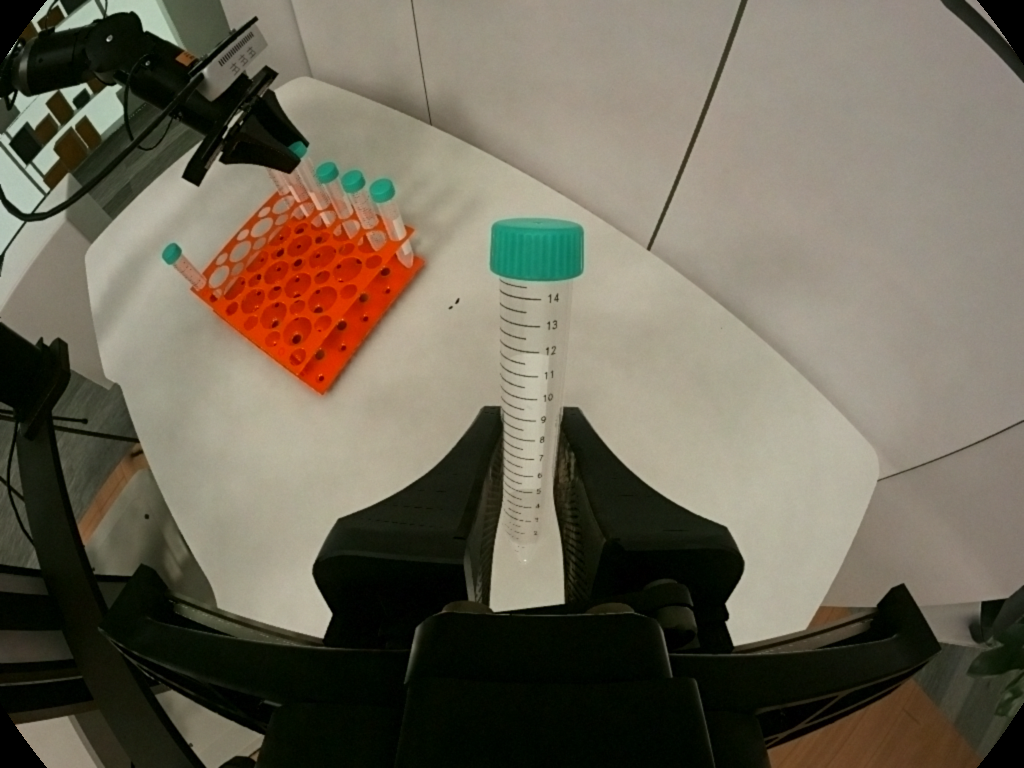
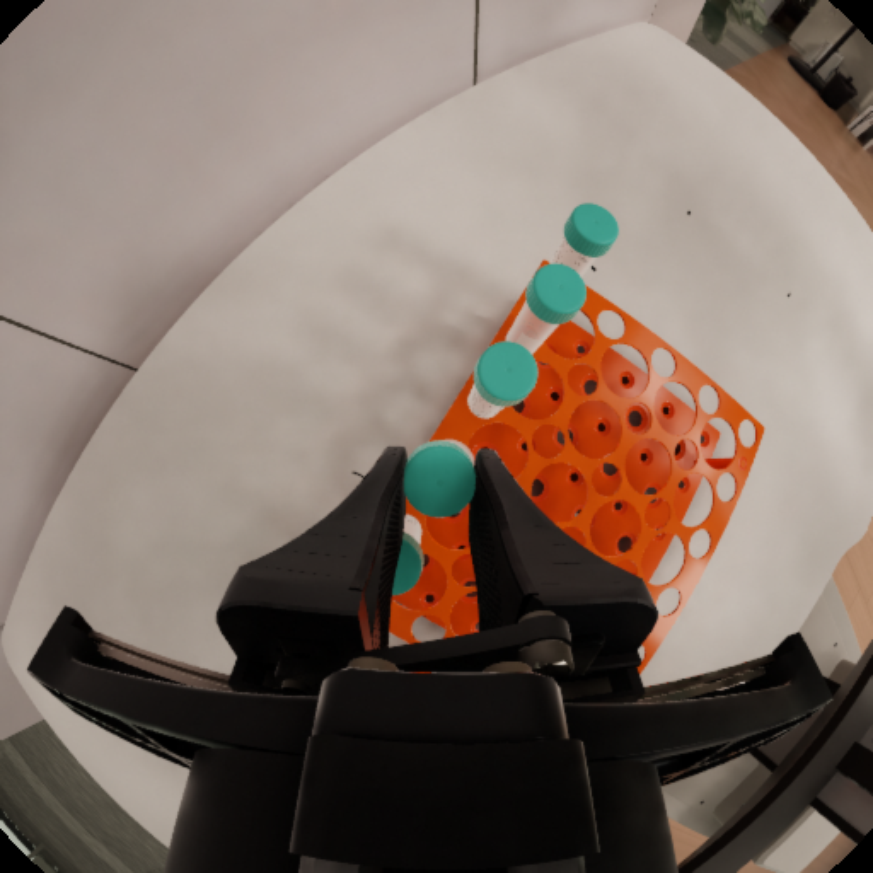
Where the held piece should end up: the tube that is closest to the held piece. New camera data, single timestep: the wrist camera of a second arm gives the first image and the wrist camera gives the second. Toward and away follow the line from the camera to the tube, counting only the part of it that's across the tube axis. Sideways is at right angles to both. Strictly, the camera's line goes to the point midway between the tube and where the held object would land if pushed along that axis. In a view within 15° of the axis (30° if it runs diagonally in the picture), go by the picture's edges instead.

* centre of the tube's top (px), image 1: [302, 162]
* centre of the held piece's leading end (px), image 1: [298, 155]
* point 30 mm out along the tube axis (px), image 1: [291, 139]
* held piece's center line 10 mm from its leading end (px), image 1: [293, 148]
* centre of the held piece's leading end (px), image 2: [439, 475]
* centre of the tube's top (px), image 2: [448, 465]
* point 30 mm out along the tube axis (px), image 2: [452, 465]
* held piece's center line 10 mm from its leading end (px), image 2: [439, 482]
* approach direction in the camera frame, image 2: [0.00, 0.07, 1.00]
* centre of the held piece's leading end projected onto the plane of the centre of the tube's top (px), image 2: [438, 475]
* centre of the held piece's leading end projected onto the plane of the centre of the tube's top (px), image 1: [300, 160]
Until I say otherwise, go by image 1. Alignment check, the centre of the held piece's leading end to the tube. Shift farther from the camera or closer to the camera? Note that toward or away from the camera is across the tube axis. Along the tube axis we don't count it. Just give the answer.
closer
